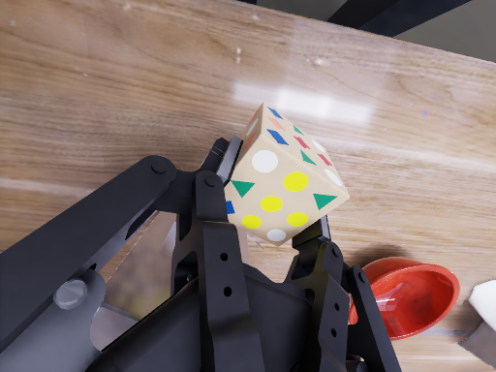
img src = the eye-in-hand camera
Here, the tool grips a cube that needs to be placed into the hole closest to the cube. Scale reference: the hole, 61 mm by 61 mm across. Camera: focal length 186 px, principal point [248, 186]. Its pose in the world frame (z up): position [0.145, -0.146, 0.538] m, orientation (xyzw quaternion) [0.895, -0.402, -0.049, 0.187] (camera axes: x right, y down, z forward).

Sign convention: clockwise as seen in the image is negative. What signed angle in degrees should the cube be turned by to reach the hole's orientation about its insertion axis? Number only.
-3
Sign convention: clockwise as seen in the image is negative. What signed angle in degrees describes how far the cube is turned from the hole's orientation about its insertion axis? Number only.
3
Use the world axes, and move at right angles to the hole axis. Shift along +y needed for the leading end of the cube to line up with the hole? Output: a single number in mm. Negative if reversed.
0.7
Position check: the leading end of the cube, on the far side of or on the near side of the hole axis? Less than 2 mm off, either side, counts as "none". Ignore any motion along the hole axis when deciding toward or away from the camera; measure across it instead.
none
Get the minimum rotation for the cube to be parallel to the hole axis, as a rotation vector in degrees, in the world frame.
[-1, 18, -5]
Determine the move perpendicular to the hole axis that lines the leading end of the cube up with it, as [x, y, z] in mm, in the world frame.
[0.0, 0.7, 0.6]
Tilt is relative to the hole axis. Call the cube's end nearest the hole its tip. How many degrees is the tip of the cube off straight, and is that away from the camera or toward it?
18°, away from the camera
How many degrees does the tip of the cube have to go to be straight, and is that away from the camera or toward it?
18°, toward the camera
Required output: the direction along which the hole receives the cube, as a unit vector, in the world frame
[-1.00, -0.04, 0.00]
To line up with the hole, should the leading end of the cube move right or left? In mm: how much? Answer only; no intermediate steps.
Left, 0.5 mm
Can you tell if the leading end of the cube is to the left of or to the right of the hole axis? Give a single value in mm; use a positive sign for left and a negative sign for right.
-0.5
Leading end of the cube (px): [247, 200]
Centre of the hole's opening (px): [207, 242]
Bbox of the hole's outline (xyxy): [158, 203, 237, 292]
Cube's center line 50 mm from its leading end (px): [293, 150]
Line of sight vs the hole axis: 55°
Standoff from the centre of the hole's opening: 48.4 mm
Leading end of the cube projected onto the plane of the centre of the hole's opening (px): [208, 242]
